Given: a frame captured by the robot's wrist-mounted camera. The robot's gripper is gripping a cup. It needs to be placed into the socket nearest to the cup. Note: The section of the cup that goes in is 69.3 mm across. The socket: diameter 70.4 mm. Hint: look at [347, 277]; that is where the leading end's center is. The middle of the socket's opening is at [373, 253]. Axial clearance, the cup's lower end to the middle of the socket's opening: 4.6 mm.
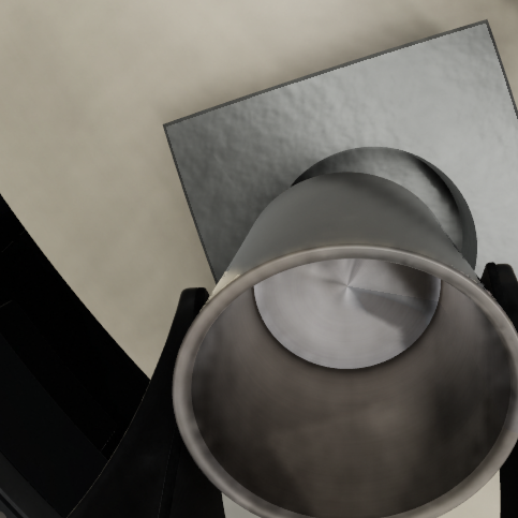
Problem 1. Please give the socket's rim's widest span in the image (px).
211
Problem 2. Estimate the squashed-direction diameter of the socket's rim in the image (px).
203
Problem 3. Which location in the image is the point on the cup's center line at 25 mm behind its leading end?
[348, 307]
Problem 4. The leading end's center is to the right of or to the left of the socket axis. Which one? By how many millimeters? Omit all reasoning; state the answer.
8.7 mm left
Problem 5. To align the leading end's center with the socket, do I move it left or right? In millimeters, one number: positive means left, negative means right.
-8.7
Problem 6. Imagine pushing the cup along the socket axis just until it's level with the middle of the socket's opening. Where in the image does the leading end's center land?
[346, 273]
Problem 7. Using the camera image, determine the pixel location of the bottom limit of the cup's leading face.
[346, 370]
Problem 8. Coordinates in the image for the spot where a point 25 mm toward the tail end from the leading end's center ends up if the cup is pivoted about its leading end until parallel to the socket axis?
[348, 299]
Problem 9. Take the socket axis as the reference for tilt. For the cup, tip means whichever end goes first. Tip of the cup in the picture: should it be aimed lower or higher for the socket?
lower
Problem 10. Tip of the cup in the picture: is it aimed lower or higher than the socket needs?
higher
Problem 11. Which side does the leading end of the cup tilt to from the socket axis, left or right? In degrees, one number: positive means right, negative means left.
0
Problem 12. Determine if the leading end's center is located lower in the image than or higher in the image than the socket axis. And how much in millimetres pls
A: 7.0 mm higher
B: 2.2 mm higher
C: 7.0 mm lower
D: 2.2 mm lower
C
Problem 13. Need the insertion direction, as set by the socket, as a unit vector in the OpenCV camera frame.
[-0.01, -0.01, 1.00]
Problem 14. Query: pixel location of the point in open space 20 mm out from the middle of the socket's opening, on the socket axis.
[377, 267]
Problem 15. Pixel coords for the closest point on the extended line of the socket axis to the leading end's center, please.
[374, 256]
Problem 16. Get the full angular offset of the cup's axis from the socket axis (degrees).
5
